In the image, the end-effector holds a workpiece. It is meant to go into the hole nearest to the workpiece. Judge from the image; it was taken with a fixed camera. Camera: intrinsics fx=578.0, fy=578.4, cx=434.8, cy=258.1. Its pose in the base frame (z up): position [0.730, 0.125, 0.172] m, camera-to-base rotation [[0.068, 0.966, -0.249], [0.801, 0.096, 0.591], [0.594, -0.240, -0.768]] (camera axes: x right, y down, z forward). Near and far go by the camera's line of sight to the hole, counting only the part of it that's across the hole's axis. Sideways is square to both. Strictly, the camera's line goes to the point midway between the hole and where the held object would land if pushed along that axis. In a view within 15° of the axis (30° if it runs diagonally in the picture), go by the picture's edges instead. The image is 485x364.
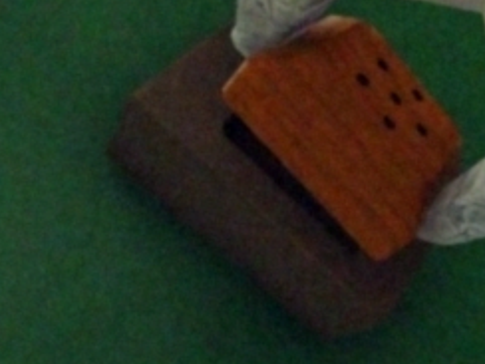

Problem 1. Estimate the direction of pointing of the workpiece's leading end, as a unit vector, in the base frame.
[0.21, -0.16, -0.97]
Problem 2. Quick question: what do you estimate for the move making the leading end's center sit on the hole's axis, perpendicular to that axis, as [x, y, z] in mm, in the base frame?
[-7.5, 7.4, 0.0]
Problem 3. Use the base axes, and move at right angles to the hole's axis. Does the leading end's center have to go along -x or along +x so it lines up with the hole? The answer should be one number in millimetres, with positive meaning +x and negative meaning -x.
-7.5
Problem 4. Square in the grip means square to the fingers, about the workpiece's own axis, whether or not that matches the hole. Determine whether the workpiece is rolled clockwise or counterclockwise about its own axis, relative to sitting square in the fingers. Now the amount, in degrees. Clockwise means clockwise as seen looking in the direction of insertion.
Clockwise, 1.5°
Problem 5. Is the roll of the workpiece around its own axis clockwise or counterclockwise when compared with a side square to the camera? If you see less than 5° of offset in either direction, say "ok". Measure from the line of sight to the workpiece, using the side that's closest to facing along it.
ok
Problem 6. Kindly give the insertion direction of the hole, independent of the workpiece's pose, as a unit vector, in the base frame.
[0.00, 0.00, -1.00]
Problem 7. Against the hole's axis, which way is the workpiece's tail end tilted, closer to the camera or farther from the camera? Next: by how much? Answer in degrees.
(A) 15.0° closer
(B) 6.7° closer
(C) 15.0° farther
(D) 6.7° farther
C
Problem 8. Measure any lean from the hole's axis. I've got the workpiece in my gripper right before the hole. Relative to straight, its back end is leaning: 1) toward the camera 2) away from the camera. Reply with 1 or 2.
2
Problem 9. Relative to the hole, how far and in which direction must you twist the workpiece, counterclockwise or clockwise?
Twist it 5.0° counterclockwise.
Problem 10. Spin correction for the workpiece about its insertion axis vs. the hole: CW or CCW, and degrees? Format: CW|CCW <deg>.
CCW 5.0
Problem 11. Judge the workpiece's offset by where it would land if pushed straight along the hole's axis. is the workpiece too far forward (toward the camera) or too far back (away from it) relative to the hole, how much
too far forward, 10.5 mm
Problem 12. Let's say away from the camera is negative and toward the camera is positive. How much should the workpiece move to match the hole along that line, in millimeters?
-10.5 mm
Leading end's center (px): [338, 149]
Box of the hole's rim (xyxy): [216, 44, 429, 264]
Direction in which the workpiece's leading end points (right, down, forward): [-0.69, 0.42, 0.59]
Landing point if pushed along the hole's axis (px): [308, 174]
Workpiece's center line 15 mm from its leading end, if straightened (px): [374, 120]
